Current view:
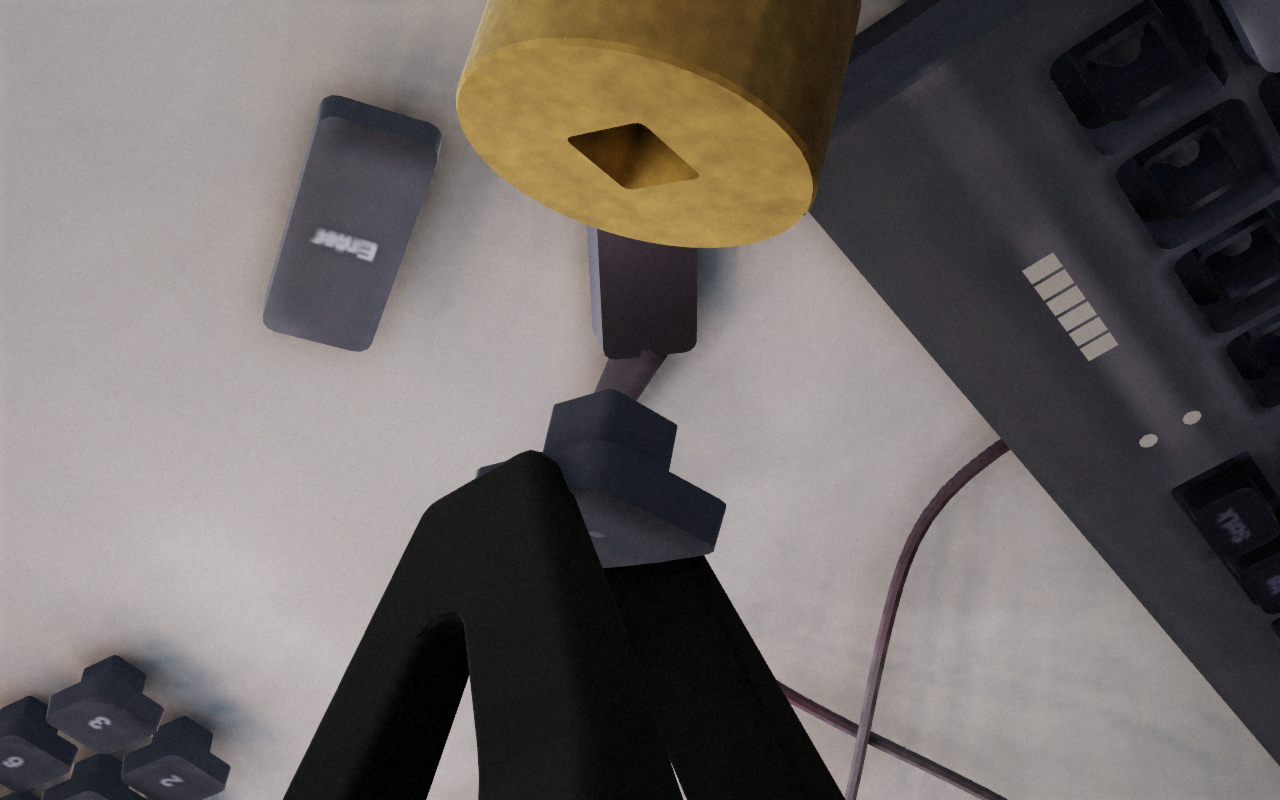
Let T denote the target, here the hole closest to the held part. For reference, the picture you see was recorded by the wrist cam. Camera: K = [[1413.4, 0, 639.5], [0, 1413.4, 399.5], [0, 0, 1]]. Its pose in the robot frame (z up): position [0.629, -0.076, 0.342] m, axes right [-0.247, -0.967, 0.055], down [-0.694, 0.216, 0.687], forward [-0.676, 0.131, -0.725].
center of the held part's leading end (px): (615, 416)
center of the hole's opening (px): (633, 157)
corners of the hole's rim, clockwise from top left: (563, 138), (640, 121), (703, 177), (626, 190)
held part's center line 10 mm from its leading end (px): (593, 518)
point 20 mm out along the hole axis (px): (577, 349)
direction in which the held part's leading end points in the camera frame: [0.18, -0.89, 0.41]
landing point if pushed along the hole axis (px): (678, 187)
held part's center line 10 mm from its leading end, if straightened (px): (586, 519)
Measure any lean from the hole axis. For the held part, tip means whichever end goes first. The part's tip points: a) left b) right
a
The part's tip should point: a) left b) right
b
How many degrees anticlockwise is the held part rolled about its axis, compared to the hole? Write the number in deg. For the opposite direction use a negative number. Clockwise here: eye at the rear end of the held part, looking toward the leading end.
8
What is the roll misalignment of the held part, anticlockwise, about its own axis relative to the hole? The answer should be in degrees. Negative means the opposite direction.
8
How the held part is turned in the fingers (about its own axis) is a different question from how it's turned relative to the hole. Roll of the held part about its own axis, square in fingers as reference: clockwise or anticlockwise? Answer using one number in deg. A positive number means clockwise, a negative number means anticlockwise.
-2
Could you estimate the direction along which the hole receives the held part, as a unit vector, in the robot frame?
[0.35, -0.40, -0.85]
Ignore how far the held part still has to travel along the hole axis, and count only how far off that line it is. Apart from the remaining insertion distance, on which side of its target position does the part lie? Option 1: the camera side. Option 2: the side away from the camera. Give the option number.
2
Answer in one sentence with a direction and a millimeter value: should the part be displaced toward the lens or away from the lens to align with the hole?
It should be displaced 3.2 mm toward the lens.
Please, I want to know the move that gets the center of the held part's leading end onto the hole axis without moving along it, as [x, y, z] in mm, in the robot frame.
[4.8, 3.3, 0.4]
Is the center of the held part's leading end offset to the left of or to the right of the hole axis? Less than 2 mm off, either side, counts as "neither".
right
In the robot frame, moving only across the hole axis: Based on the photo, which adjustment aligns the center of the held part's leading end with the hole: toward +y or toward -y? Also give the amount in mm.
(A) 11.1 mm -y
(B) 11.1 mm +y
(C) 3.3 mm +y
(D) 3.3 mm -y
C
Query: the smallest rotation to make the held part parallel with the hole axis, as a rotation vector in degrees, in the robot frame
[-5, -3, 0]
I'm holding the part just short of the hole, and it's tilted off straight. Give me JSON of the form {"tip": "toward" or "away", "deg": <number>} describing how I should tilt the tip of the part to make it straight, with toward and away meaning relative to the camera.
{"tip": "toward", "deg": 5}
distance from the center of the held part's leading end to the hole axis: 5.9 mm
